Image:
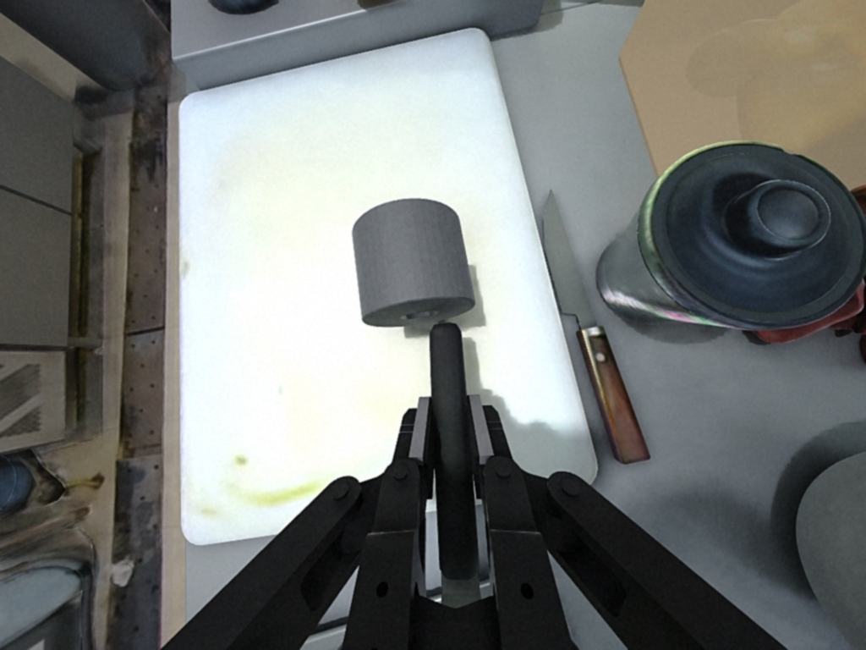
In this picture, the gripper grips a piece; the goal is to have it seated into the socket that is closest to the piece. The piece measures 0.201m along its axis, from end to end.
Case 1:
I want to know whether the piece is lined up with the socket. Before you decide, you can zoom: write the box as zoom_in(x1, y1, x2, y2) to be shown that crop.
zoom_in(330, 260, 540, 470)
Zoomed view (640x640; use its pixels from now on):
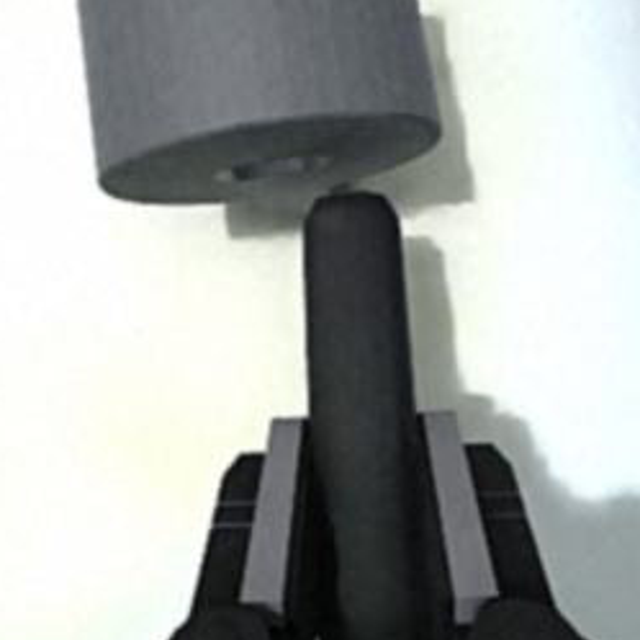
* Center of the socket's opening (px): [274, 168]
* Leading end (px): [349, 198]
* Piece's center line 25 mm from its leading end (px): [357, 337]
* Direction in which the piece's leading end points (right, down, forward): [-0.04, -0.91, 0.40]
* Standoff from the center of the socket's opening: 7.4 mm
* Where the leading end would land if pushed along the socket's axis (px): [342, 157]
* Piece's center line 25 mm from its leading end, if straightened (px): [373, 339]
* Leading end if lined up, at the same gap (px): [280, 209]
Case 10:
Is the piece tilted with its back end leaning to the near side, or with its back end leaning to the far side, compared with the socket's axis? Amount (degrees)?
15 degrees to the near side
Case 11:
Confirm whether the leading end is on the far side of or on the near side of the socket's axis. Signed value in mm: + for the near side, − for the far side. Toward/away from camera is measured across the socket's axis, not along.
-0.5
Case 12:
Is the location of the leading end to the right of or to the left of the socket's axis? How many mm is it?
12.4 mm right
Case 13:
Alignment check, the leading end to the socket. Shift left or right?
Left
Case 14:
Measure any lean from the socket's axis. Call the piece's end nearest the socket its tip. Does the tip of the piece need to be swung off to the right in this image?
No.
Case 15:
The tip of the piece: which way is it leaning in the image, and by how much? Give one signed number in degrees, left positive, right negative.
-6°
